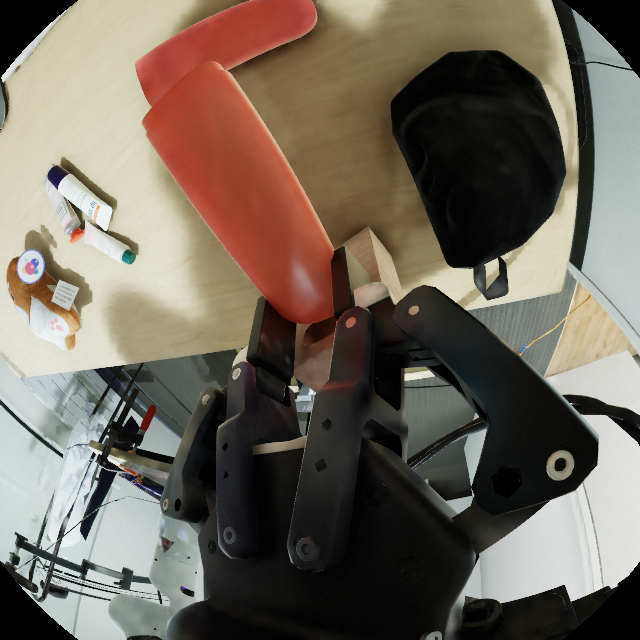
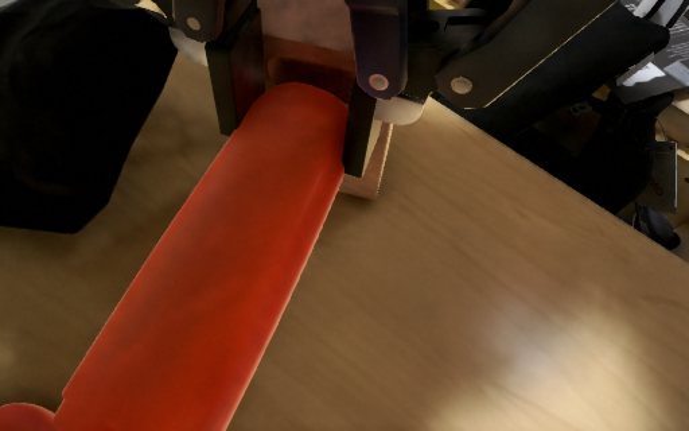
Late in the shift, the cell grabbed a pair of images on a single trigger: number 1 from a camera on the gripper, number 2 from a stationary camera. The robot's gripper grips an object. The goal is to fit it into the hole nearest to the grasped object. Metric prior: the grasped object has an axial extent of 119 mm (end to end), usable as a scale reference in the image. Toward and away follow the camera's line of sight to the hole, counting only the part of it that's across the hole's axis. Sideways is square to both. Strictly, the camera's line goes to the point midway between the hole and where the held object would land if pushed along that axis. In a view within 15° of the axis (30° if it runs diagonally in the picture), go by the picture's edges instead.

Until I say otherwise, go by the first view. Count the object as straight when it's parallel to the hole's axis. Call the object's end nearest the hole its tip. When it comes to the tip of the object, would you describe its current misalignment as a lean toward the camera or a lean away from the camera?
Away

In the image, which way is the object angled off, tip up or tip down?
Tip down

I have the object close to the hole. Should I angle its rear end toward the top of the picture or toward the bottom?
Bottom

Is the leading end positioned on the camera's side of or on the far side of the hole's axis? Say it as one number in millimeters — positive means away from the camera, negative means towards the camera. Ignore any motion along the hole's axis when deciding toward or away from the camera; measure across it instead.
3.8

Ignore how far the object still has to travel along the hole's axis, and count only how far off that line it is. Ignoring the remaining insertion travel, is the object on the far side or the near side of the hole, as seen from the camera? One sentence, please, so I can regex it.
It is on the far side.
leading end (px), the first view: x=325, y=315
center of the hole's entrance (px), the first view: x=331, y=321
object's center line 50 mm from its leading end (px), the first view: x=265, y=223
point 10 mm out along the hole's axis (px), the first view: x=316, y=307
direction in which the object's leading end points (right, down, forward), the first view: [0.49, 0.73, 0.47]
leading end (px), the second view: x=322, y=94
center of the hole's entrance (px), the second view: x=319, y=81
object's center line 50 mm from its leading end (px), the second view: x=249, y=223
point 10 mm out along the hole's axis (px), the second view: x=310, y=106
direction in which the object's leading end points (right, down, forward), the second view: [0.42, -0.85, 0.30]
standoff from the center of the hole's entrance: 2.4 mm
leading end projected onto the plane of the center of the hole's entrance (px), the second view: x=323, y=89
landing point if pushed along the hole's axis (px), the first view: x=328, y=318
